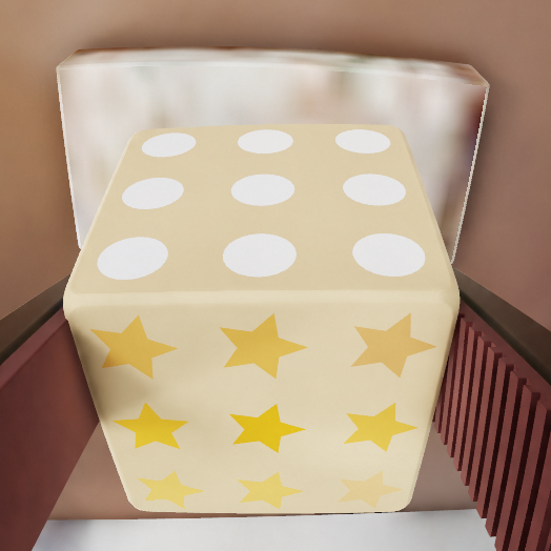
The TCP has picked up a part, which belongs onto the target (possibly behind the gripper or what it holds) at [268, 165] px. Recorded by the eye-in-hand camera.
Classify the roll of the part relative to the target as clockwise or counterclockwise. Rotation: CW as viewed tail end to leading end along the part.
Counterclockwise
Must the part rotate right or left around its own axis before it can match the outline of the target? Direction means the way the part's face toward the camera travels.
Right
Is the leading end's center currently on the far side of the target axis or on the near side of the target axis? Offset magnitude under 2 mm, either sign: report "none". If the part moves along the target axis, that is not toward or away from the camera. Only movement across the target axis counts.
none
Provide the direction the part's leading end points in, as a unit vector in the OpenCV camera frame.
[0.02, -0.71, 0.71]
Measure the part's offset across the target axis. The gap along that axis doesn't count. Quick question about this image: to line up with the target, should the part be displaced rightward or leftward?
It should be displaced leftward.
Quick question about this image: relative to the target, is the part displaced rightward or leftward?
It's displaced rightward.
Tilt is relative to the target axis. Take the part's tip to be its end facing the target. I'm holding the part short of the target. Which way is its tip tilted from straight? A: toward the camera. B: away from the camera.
A
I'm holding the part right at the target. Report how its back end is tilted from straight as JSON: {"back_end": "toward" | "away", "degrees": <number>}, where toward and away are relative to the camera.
{"back_end": "away", "degrees": 4}
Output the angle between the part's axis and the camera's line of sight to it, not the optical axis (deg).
34
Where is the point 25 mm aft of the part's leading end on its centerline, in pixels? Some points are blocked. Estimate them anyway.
[268, 305]
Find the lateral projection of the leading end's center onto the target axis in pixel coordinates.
[264, 232]
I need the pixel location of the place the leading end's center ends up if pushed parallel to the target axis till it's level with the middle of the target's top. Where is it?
[273, 167]
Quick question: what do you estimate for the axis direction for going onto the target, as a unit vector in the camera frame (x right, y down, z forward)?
[0.03, -0.65, 0.76]
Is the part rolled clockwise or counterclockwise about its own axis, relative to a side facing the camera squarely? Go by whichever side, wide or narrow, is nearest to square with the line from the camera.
Counterclockwise
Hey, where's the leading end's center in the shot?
[270, 234]
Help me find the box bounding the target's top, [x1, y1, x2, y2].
[53, 65, 492, 266]
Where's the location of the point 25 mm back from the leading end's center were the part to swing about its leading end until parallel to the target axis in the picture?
[267, 297]
